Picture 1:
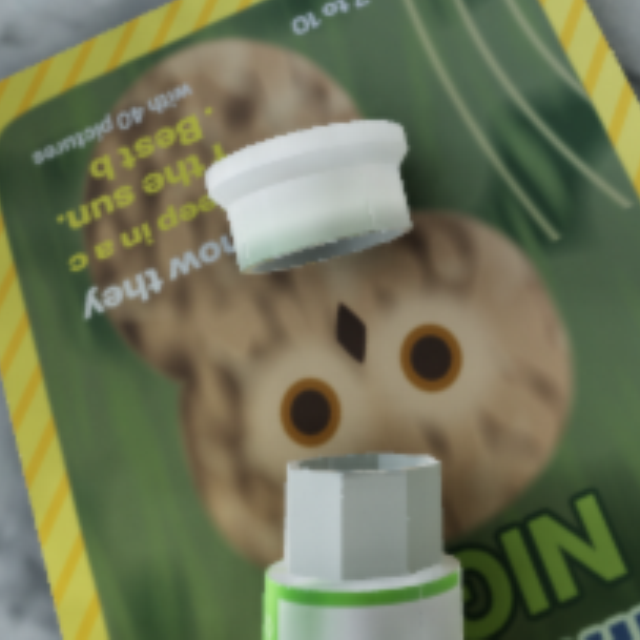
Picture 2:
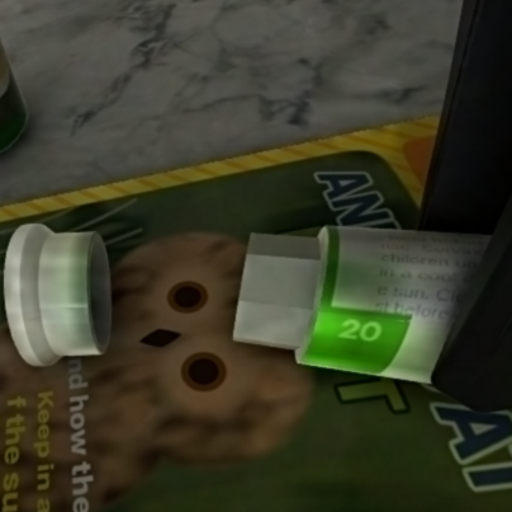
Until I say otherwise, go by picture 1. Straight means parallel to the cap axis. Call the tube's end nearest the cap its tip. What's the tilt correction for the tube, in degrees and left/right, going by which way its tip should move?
13° left

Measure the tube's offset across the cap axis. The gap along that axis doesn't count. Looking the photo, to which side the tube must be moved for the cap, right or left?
Right

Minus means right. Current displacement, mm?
1.9 mm

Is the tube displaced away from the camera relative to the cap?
No

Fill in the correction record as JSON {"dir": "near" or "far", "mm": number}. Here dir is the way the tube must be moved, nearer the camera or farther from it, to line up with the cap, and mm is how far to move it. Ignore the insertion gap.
{"dir": "far", "mm": 1.5}

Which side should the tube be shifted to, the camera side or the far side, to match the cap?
The far side, 1.5 mm.
